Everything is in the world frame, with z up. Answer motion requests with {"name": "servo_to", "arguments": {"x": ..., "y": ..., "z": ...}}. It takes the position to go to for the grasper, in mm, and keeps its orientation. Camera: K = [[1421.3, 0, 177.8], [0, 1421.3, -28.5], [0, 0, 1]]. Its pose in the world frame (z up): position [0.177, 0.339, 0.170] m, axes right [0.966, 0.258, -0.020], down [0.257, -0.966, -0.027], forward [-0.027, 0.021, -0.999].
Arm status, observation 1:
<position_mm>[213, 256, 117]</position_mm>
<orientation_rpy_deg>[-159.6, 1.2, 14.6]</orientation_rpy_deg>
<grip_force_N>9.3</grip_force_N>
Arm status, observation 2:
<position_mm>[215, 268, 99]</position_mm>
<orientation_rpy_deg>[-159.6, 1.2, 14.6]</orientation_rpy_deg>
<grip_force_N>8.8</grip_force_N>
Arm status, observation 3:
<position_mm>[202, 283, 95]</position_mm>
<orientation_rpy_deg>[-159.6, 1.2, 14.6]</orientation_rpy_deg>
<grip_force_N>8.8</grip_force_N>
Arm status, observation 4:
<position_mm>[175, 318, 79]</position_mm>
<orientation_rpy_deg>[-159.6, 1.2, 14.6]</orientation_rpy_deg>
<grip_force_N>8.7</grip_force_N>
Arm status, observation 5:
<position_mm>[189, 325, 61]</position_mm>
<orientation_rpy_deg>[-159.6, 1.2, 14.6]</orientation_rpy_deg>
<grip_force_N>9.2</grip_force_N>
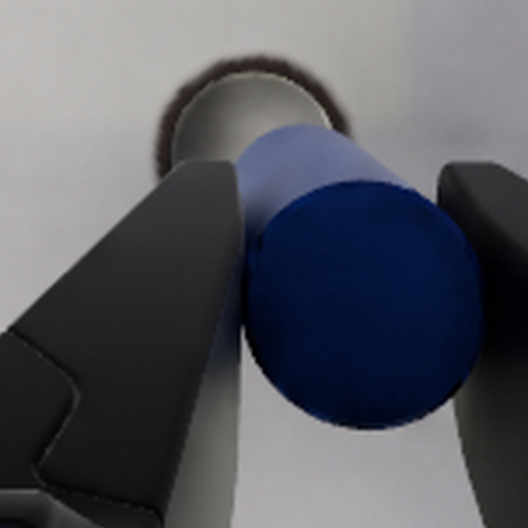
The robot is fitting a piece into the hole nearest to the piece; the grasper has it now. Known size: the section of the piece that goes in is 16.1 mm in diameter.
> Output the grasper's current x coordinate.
189 mm

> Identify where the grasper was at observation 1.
[213, 256, 117]

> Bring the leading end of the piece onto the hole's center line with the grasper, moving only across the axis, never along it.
{"name": "servo_to", "arguments": {"x": 184, "y": 327, "z": 61}}

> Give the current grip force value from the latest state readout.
9.2 N
